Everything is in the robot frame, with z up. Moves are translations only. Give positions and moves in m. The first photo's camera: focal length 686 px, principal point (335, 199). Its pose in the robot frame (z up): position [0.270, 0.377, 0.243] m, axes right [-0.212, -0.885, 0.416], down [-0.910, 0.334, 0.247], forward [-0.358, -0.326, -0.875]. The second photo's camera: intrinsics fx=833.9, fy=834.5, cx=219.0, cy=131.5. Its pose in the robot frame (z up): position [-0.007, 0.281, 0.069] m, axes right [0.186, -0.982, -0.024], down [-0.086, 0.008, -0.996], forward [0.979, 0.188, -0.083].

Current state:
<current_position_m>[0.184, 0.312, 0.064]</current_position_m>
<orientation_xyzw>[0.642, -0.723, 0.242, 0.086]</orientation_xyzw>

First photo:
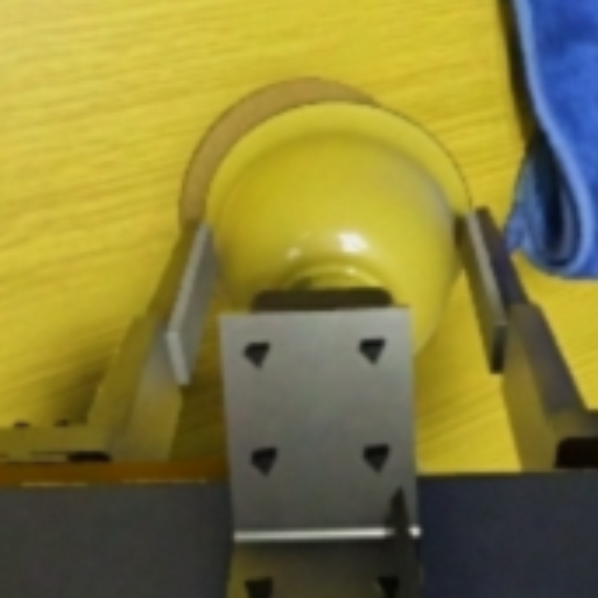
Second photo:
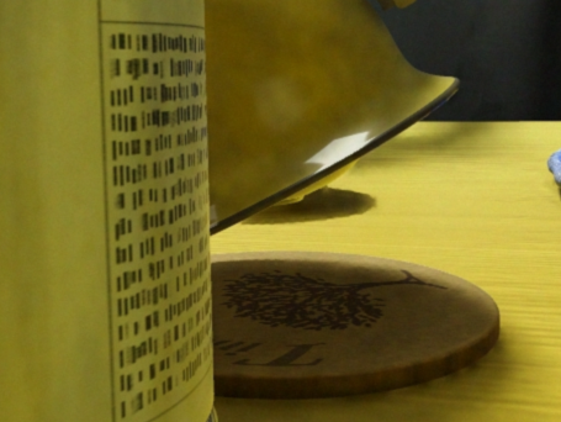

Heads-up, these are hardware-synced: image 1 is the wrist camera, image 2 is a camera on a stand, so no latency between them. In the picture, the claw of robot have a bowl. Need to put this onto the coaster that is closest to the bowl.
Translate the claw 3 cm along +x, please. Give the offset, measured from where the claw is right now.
[0.030, 0.000, 0.000]
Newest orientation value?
[0.642, -0.723, 0.242, 0.086]
